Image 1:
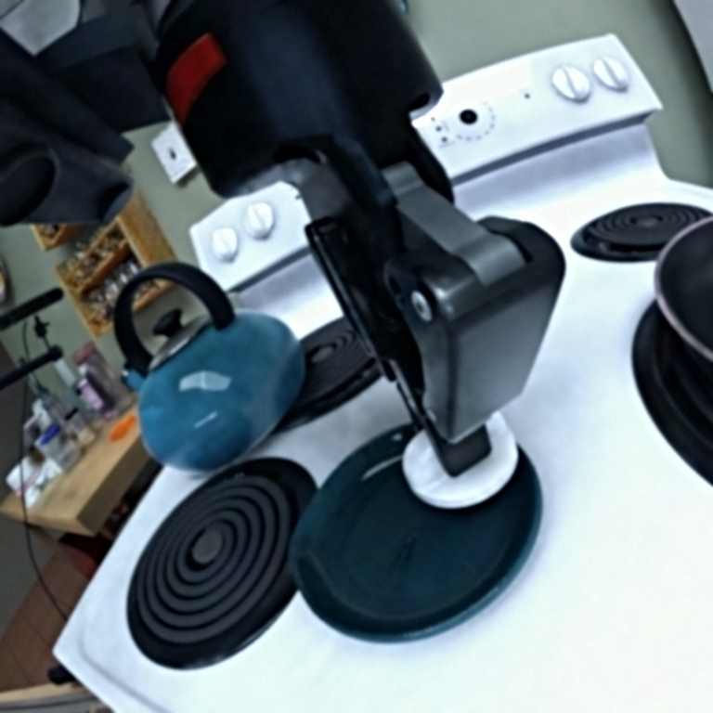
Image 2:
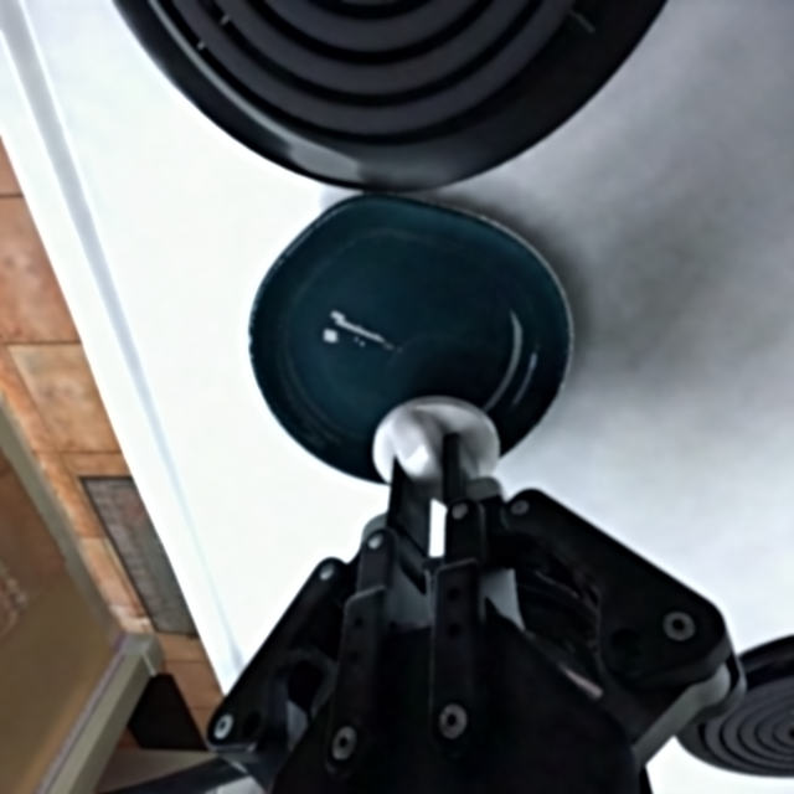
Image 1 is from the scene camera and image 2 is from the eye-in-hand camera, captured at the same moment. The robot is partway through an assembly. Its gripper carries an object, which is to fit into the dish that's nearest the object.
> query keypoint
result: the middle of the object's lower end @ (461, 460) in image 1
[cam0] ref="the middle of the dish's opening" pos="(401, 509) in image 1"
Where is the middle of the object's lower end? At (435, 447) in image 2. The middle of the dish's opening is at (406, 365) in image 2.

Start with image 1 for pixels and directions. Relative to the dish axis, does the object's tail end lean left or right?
Right
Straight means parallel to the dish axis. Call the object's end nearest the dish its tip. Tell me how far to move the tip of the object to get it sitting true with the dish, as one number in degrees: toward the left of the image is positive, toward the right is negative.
-4°
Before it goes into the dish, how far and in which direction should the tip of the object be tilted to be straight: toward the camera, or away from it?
2° toward the camera
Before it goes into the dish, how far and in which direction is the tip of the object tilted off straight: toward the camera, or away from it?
2° away from the camera
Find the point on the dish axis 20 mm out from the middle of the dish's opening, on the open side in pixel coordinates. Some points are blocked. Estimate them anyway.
(384, 484)
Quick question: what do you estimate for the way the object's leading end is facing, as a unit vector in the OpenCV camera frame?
[0.40, 0.82, 0.41]
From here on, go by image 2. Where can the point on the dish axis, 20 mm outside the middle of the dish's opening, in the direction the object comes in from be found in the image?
(403, 389)
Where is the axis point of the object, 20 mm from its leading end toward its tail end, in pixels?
(437, 481)
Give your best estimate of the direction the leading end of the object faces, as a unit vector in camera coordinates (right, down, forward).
[0.05, -0.56, 0.83]
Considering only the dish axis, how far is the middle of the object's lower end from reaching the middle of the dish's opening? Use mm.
10.5 mm
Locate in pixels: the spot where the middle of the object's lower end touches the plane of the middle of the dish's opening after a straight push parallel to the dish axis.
(435, 432)
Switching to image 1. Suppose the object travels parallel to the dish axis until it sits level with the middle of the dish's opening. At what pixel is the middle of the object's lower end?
(467, 474)
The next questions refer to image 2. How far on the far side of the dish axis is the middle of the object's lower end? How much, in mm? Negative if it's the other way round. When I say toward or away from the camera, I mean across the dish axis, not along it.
32.1
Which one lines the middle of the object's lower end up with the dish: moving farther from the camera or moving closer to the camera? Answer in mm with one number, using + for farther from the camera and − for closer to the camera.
-32.1
